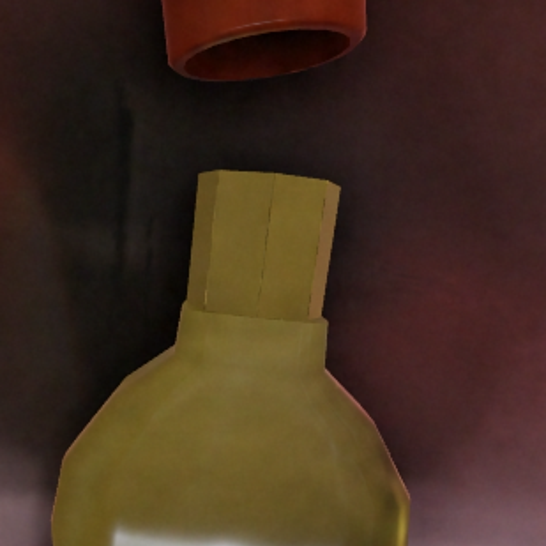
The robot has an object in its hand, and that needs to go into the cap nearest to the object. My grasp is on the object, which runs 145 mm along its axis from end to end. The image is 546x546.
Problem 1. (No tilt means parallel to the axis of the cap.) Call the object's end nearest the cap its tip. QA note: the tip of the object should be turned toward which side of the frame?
Left

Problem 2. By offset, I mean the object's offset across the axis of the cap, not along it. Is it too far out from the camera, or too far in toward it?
Too far out from the camera, 1.5 mm.
